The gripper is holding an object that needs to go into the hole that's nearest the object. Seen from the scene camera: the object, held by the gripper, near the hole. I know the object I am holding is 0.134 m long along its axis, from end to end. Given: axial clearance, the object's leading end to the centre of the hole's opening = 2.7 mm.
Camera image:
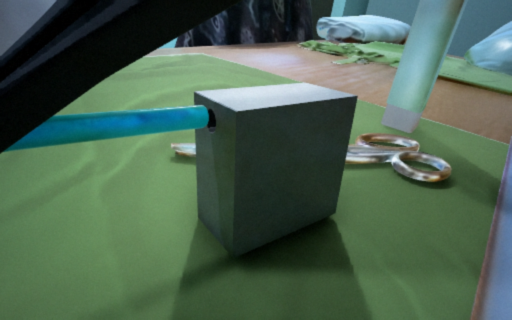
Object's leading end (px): (205, 116)
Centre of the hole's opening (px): (211, 121)
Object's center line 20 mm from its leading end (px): (145, 122)
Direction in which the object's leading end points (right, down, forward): [0.81, -0.17, 0.56]
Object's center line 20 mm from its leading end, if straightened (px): (145, 124)
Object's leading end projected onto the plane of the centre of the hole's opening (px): (212, 115)
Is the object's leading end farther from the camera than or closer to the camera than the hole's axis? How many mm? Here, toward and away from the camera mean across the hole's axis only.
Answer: 2 mm closer
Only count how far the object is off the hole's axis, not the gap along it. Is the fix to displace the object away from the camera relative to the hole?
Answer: Yes
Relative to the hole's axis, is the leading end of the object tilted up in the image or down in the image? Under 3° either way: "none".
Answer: none
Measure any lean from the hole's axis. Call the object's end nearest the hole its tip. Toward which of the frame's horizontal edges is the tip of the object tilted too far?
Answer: Toward the bottom edge
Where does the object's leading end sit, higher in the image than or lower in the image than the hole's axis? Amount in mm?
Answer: 2 mm higher
